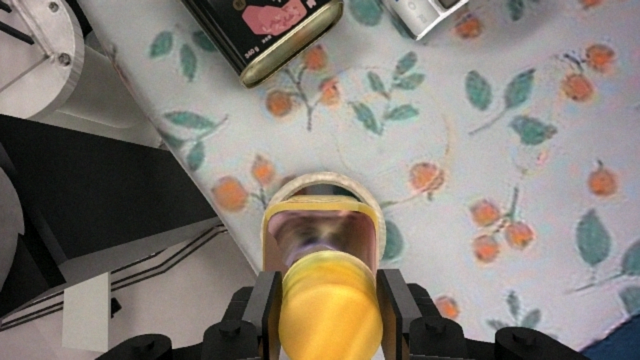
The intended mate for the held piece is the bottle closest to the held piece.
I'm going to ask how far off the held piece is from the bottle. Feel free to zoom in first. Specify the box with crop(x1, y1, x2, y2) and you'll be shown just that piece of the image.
crop(240, 190, 410, 360)
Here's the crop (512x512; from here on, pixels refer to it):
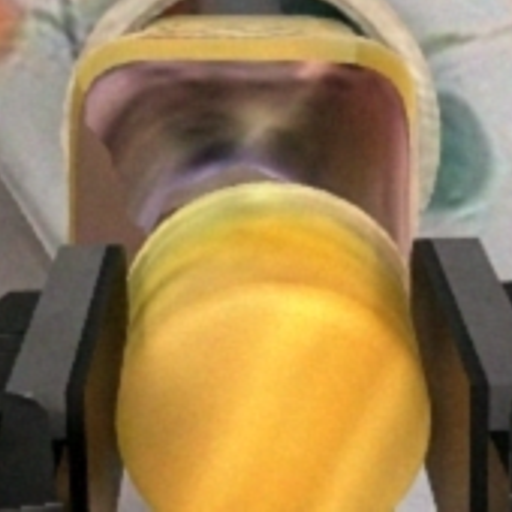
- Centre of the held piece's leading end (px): (269, 315)
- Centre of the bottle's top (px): (238, 296)
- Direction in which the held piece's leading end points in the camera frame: [0.00, -0.28, 0.96]
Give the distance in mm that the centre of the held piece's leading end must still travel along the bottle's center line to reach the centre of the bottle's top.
Hard to tell when looking along the axis: roughly 0 to 13 mm. A side view would help.
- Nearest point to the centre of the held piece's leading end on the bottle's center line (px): (237, 314)
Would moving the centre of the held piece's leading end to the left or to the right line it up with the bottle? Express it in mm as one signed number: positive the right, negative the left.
-3.5
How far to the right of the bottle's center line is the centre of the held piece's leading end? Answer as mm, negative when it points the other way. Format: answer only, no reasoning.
3.5
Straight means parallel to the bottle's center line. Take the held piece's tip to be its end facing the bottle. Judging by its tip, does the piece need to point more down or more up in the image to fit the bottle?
down
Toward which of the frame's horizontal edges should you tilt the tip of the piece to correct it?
Toward the bottom edge
